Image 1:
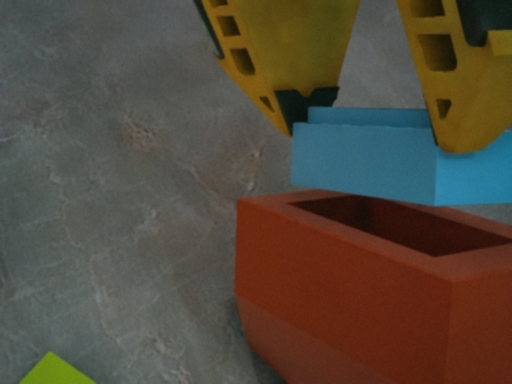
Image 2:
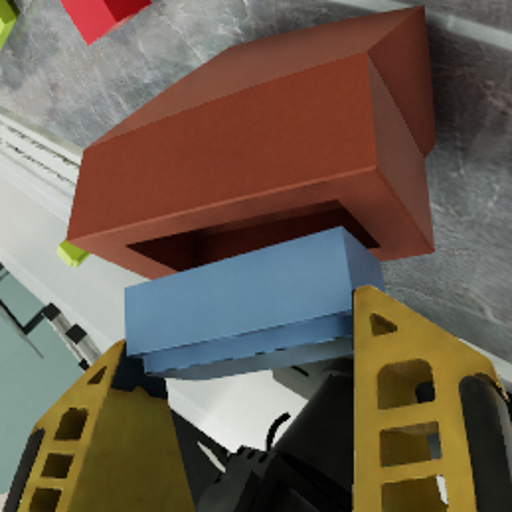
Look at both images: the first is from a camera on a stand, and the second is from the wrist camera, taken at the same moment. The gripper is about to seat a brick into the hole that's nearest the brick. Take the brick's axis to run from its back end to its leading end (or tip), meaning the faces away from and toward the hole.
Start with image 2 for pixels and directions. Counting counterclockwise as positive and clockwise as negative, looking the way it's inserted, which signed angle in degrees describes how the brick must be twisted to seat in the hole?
2°

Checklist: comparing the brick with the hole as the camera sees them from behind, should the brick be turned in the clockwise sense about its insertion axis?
No

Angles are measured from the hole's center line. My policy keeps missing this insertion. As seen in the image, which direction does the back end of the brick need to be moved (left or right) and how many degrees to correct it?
Left, 7 degrees

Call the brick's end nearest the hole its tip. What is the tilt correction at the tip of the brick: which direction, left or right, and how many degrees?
Right, 7°

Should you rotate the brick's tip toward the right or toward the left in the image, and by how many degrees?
Toward the right, 7°
